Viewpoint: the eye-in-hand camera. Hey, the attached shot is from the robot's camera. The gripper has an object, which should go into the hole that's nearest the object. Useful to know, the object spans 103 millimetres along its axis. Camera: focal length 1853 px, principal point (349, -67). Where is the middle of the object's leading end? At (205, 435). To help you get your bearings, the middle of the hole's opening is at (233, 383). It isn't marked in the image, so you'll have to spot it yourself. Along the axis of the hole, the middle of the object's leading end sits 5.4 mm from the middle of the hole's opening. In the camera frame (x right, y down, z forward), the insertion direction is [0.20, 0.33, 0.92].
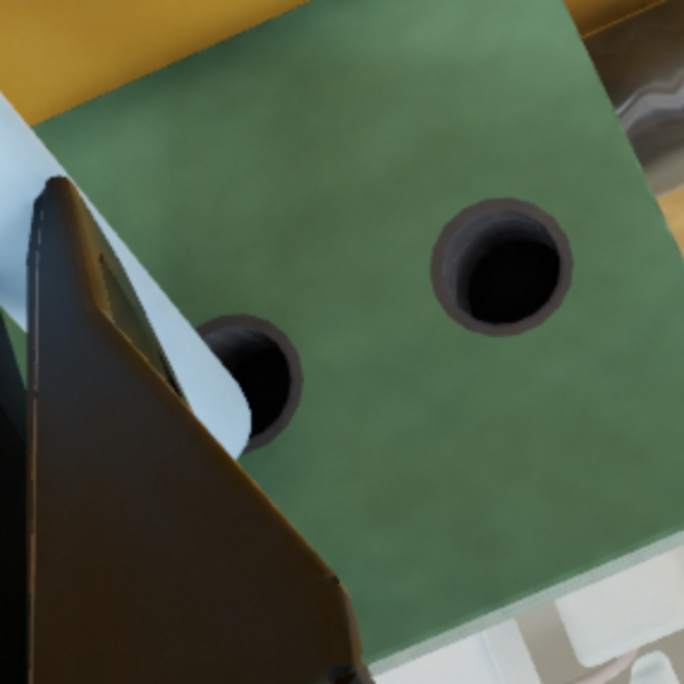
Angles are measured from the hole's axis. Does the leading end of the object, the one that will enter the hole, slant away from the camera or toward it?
toward
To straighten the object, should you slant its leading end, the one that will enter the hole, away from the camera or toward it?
away
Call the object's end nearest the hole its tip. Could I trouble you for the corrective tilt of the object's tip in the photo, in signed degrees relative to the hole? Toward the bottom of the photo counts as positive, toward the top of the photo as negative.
-17°
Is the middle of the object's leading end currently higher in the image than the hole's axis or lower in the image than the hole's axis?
Lower
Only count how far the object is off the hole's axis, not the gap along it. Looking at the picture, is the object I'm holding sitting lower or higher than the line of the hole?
lower
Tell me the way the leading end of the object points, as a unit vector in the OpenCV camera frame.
[0.33, 0.63, 0.71]
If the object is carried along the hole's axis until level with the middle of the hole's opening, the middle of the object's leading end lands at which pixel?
(218, 439)
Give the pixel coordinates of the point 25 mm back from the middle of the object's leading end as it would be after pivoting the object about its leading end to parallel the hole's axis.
(140, 417)
